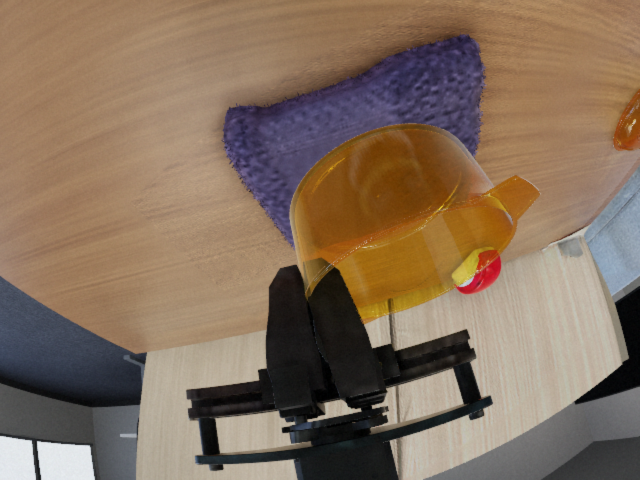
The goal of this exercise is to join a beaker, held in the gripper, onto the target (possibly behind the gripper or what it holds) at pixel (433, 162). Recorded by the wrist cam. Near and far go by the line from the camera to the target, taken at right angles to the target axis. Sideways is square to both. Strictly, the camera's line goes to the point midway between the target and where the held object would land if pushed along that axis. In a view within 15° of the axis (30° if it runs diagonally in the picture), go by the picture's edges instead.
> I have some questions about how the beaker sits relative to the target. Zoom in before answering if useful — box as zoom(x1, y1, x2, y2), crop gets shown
zoom(180, 40, 500, 360)
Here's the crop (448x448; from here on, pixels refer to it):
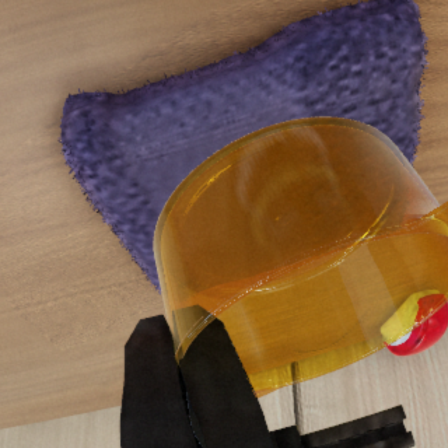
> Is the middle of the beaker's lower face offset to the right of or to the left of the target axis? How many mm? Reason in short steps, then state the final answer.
Leading end at (283, 218), target at (354, 171)
Gap along the axis ≈ 7.3 mm
Pushed straight on, it lands at (275, 201)
Its miss has a component of 84.5 px left
Scale that way ≈ 3.13 px/mm
Offset = 84.5 / 3.13 = 27.0 mm
Answer: 27.0 mm left
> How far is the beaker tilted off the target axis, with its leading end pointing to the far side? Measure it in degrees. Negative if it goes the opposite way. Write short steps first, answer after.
If it were straight, the beaker would be seen about 55° from end-on
It's seen about 56° from end-on
Its back end leans 56 - 55 = 1° to the far side, so its leading end points to the near side
Answer: -1
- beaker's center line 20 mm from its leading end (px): (307, 272)
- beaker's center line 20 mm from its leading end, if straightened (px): (307, 271)
